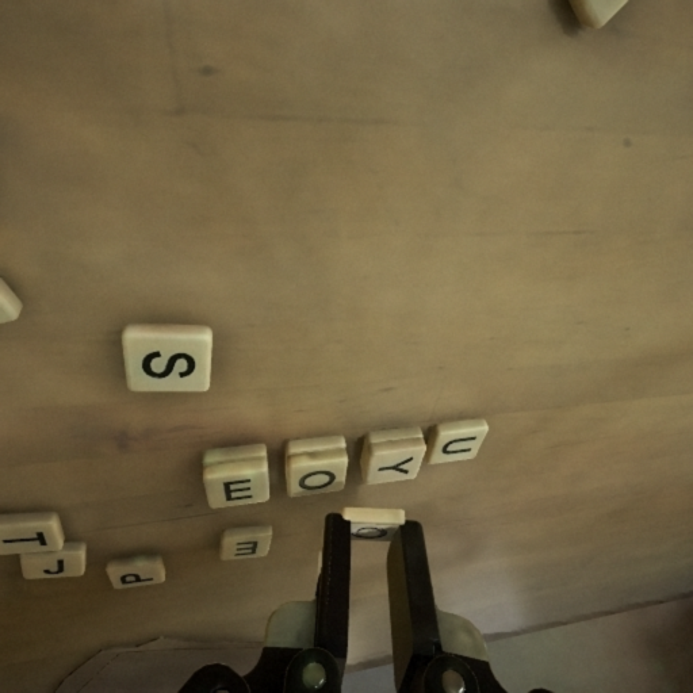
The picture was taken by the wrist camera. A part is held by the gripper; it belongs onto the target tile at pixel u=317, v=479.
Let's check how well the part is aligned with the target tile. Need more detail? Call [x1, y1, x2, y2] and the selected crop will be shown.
[270, 360, 530, 620]
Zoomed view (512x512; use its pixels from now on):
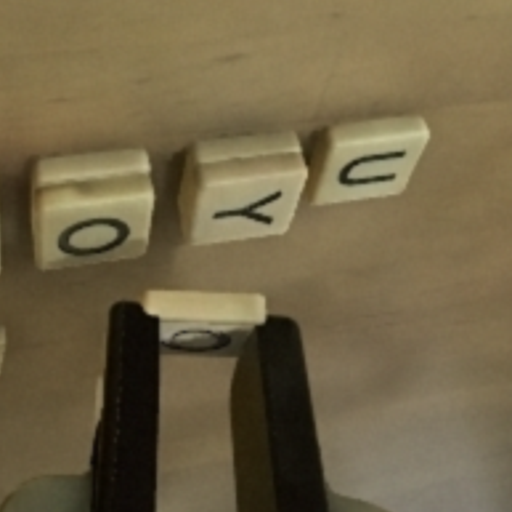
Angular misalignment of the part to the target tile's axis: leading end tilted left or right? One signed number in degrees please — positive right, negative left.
13.1
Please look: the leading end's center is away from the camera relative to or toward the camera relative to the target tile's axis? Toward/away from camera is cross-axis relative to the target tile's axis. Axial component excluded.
Away
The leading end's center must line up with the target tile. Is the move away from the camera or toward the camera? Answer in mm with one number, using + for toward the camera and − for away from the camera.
6.1
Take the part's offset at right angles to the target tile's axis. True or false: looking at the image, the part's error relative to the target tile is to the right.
True
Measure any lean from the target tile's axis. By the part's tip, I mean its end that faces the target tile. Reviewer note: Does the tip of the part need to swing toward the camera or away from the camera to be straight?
The tip needs to swing 6.6° away from the camera.
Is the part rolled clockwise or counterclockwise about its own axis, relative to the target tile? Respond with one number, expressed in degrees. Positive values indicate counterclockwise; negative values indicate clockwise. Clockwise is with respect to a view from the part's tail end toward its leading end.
1.6
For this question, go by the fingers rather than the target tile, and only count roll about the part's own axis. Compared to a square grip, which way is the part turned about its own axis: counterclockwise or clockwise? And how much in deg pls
3.2° counterclockwise
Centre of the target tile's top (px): (94, 235)
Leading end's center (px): (196, 311)
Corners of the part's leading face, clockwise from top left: (140, 288), (266, 293), (247, 332), (133, 327)
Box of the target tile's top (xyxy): [35, 195, 157, 274]
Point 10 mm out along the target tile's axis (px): (104, 293)
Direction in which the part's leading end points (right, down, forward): [0.02, -0.79, 0.61]
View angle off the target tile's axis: 60.3°
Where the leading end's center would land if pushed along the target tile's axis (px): (177, 235)
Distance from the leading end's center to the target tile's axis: 14.7 mm
